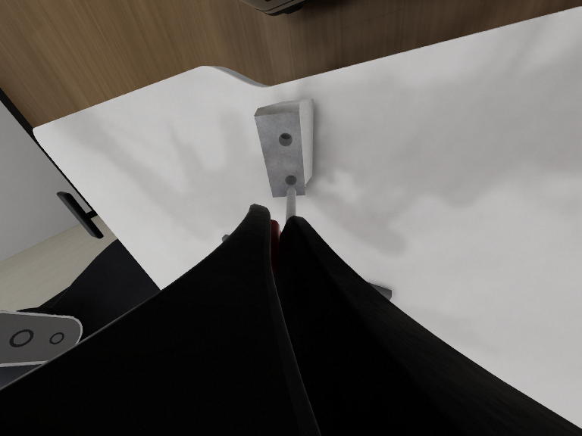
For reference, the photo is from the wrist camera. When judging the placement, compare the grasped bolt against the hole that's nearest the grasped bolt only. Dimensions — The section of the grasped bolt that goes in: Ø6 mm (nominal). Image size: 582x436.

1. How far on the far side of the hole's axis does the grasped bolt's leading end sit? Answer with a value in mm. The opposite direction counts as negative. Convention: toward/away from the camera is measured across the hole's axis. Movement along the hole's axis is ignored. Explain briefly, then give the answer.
Leading end at (291, 188), hole at (290, 180)
Gap along the axis ≈ 11.9 mm
Pushed straight in, it lands at (292, 177)
Its miss has a component of 2.3 px to the near side
Scale that way ≈ 1.19 px/mm
Offset = 2.3 / 1.19 = 1.9 mm
Answer: -1.9

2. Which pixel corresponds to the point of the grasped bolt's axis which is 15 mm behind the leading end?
(291, 204)

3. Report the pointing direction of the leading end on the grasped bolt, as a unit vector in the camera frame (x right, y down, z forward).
[0.02, -0.77, 0.64]
